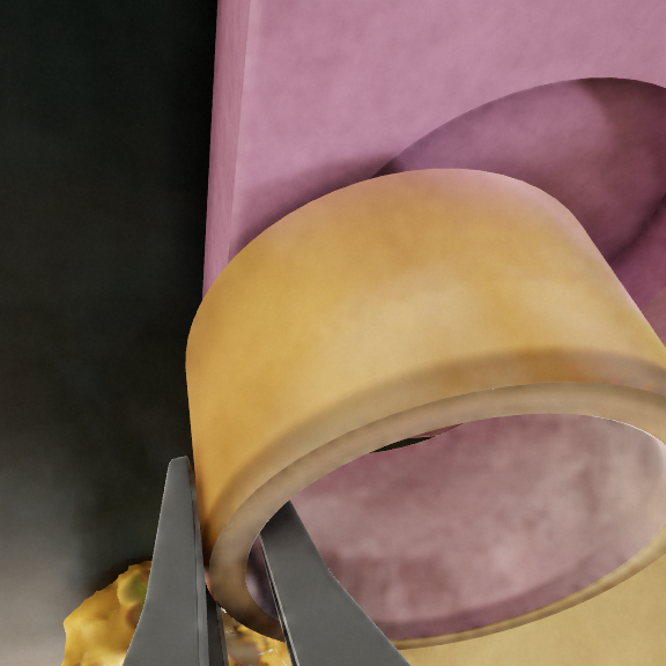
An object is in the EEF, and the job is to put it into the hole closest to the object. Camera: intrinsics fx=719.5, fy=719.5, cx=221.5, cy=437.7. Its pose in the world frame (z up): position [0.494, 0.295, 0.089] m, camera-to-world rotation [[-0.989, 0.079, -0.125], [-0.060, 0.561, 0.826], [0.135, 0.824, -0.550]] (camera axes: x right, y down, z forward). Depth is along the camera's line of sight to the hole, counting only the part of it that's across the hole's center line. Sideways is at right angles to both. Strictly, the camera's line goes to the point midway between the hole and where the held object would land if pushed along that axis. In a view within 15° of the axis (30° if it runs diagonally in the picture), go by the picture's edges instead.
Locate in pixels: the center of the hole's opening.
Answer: (500, 274)
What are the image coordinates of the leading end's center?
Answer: (386, 351)
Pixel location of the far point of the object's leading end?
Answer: (440, 451)
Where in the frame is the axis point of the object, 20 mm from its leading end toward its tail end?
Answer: (411, 424)
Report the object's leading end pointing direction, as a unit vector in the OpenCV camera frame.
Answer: [-0.09, -0.78, 0.62]
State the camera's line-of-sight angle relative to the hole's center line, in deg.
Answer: 51.3°
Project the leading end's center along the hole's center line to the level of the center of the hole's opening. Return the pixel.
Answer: (372, 311)
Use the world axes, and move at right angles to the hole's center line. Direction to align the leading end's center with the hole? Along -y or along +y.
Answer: -y
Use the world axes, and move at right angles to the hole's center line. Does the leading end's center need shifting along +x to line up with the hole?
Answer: no
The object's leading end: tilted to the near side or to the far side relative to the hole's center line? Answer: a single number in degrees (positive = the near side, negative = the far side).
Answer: -5.5
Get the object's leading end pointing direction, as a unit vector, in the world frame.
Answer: [-0.04, 0.08, -1.00]
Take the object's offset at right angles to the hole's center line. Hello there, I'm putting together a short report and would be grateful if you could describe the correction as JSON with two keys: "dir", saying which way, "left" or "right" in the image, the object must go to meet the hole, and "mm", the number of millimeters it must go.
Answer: {"dir": "right", "mm": 26.7}
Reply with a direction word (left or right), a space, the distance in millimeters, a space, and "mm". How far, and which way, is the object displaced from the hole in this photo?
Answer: left 26.7 mm
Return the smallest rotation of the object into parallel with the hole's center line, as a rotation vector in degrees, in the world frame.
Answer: [-5, -3, 0]
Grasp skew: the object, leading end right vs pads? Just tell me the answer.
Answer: yes
